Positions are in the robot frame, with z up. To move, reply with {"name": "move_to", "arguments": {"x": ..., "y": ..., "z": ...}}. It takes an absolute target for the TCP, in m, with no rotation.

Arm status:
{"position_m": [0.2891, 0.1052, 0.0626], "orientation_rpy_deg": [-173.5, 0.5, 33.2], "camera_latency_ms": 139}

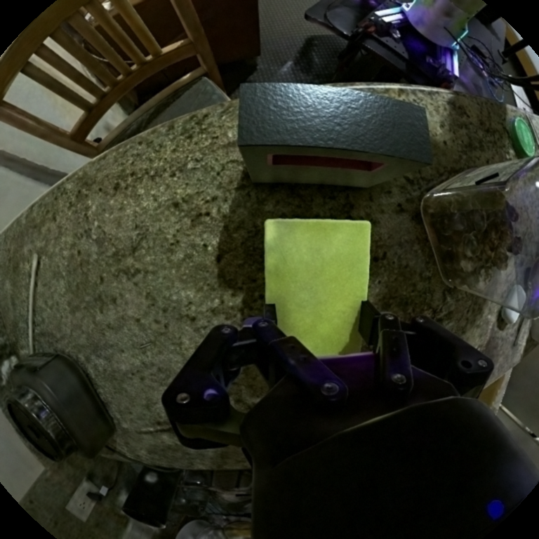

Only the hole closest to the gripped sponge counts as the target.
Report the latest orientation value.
[-173.5, 0.5, 33.2]
